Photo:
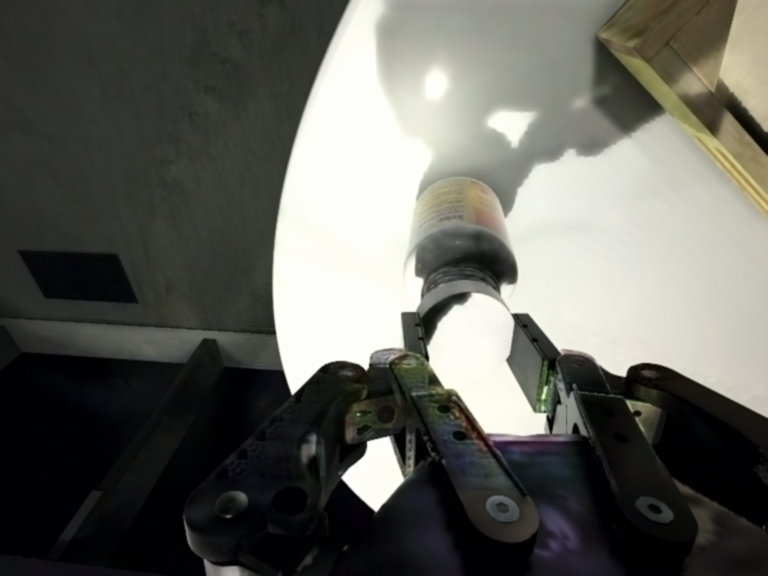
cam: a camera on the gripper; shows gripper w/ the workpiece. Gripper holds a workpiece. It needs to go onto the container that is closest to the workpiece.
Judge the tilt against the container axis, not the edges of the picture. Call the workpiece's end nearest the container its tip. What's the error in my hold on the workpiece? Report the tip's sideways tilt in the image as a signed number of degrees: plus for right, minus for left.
-9°
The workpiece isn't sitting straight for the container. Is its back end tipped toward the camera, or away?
Toward
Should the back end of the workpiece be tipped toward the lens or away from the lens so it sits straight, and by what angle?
Away from the lens, 12°
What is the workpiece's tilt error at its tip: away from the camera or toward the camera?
The tip is off by 12° away from the camera.
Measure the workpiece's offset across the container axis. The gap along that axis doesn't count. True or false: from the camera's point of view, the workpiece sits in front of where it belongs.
True
